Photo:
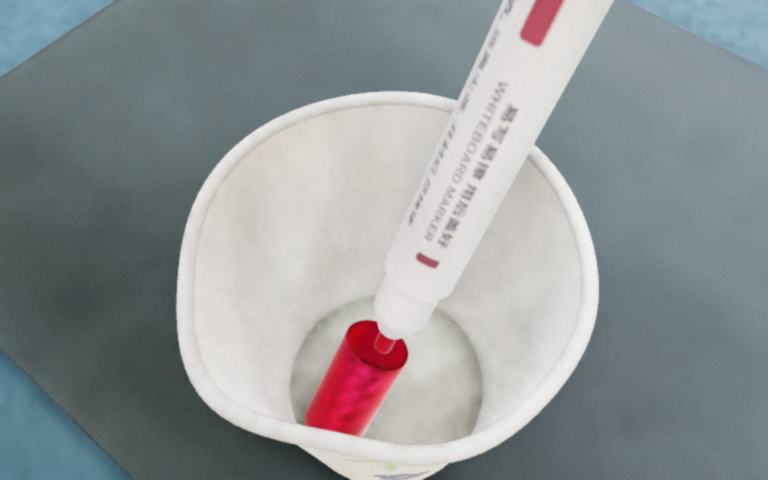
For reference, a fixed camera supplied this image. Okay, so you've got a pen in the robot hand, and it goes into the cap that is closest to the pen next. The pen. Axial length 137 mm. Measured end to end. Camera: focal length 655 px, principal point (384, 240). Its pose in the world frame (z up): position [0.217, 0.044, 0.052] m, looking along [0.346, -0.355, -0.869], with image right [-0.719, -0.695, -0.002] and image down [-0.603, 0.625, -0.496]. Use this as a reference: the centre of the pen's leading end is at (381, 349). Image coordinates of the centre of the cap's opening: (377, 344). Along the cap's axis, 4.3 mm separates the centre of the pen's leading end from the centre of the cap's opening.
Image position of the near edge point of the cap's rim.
(368, 361)

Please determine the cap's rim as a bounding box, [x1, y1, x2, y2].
[350, 322, 404, 366]

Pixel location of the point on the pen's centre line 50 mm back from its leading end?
(471, 171)

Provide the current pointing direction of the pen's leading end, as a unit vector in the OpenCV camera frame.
[-0.32, 0.72, 0.61]

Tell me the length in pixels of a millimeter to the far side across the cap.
2.8

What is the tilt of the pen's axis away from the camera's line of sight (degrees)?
43.4°

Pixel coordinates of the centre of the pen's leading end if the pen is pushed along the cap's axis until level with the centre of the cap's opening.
(374, 361)

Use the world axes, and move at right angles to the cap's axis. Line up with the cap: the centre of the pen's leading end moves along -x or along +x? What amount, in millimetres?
+x, 3 mm

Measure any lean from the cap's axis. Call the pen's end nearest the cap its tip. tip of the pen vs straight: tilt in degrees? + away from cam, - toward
+5.6°

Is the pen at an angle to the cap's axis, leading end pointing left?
no

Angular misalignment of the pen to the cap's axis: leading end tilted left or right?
right

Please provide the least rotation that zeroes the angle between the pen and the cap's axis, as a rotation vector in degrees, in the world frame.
[6, 0, 0]

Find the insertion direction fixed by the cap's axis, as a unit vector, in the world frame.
[0.00, 0.54, -0.84]

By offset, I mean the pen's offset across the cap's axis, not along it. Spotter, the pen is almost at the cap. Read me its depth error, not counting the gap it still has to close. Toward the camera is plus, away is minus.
+6 mm

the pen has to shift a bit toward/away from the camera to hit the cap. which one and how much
away, 6 mm
